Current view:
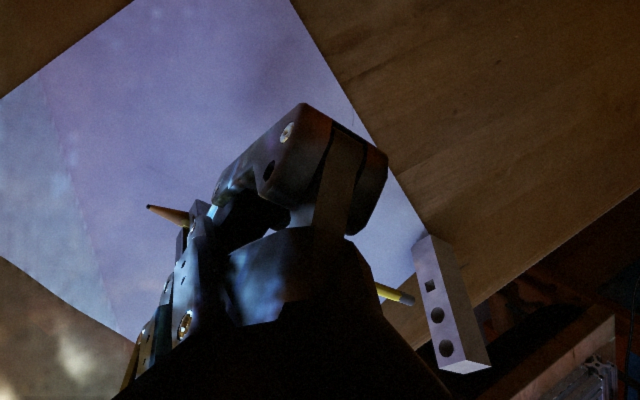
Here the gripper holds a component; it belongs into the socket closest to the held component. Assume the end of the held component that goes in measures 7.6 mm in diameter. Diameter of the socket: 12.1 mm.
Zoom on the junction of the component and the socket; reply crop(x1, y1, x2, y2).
crop(390, 260, 490, 360)
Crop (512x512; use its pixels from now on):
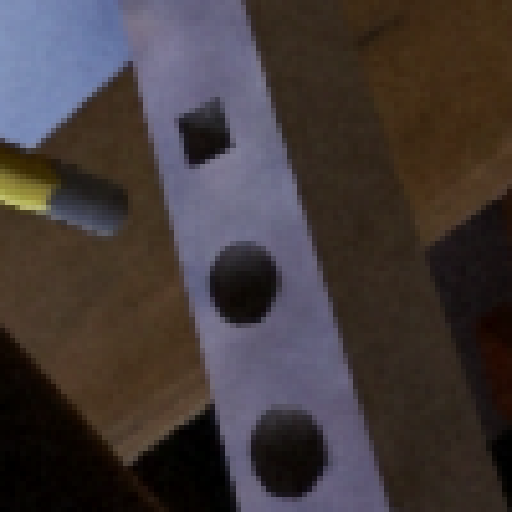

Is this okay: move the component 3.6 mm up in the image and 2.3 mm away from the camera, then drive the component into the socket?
No. That move goes the wrong way. Move the component 3.6 mm down in the image and 2.3 mm away from the camera. Then slide it straight in.

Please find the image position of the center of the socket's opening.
[243, 282]

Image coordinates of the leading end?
[110, 209]

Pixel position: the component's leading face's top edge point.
[117, 182]

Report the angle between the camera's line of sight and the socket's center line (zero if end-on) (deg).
38 deg

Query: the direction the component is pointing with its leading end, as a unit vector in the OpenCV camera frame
[0.79, 0.38, 0.49]

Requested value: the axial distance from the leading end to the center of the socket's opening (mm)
32.5 mm

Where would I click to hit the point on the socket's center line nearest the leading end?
[91, 230]

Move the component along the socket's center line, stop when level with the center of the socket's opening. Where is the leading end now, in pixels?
[262, 262]

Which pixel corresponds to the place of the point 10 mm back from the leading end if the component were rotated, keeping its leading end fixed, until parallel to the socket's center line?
[59, 191]
